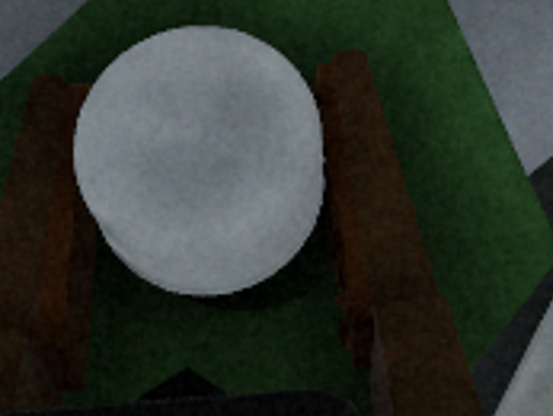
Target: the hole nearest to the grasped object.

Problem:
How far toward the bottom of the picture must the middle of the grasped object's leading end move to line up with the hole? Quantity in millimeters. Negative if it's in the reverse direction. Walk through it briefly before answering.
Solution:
Leading end at (208, 176), hole at (242, 181)
Gap along the axis ≈ 7.6 mm
Pushed straight in, it lands at (214, 189)
Its miss has a component of 7.9 px toward the bottom of the picture
Scale that way ≈ 7.14 px/mm
Offset = 7.9 / 7.14 = 1.1 mm
Answer: -1.1
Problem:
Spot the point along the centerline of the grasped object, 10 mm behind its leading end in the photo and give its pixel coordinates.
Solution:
(200, 150)
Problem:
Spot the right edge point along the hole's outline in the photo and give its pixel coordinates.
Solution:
(365, 179)
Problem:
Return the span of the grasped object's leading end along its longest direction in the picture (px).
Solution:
233
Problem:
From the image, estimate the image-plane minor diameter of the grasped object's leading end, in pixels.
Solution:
223
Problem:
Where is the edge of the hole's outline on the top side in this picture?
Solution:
(242, 67)
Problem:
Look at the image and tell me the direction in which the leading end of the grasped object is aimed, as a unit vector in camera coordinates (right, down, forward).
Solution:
[0.06, 0.50, 0.87]
